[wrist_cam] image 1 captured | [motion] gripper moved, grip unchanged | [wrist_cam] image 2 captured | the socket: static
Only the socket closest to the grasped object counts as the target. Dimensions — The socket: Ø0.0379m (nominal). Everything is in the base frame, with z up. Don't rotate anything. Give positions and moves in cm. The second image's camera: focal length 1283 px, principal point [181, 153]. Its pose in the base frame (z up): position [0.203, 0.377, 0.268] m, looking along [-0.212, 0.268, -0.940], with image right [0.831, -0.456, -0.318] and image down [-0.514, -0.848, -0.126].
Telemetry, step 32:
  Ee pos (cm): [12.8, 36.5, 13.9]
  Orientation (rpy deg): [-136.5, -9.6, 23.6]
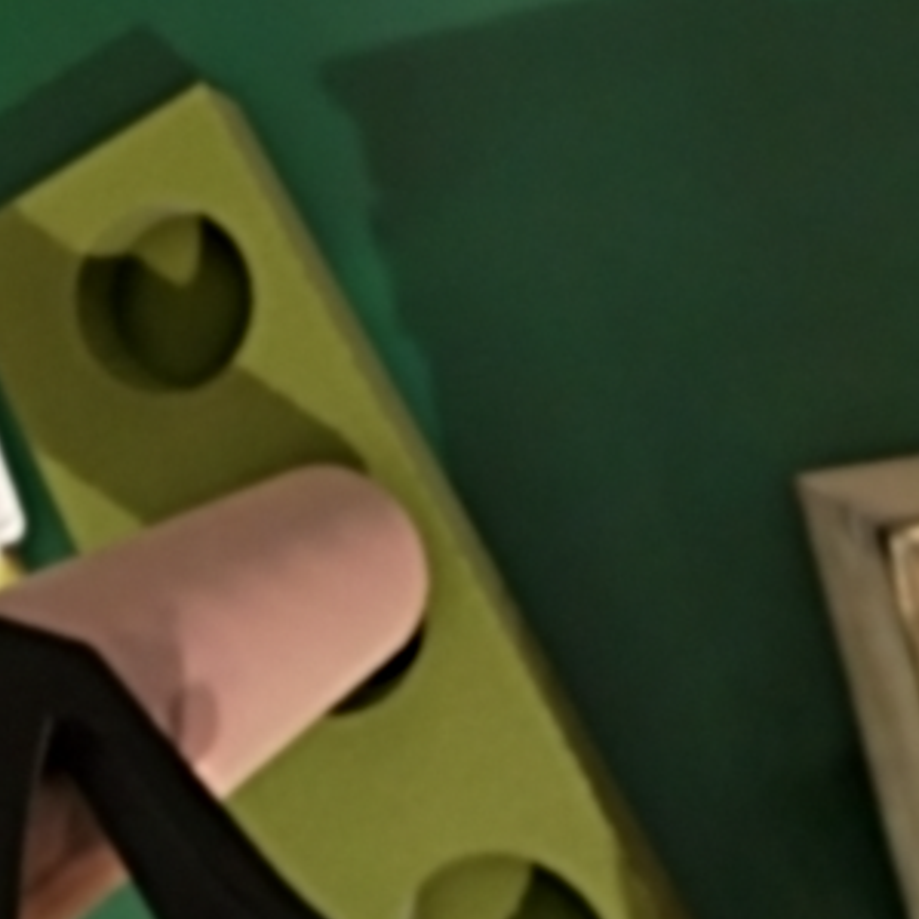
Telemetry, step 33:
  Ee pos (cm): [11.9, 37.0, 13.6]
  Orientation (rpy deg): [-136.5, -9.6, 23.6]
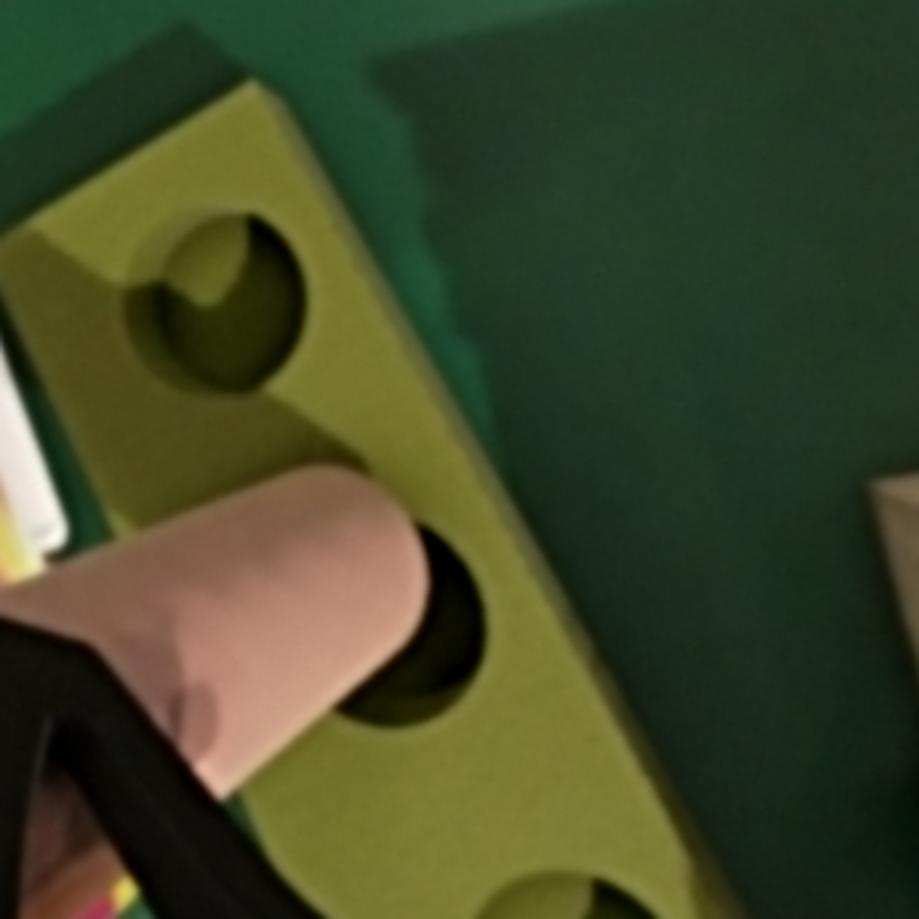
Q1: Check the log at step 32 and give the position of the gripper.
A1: [12.8, 36.5, 13.9]

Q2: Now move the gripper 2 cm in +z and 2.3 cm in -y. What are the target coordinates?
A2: [11.9, 34.7, 15.6]

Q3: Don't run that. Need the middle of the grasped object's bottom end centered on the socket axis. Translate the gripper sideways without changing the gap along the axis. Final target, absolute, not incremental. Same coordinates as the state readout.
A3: [12.1, 35.8, 13.6]
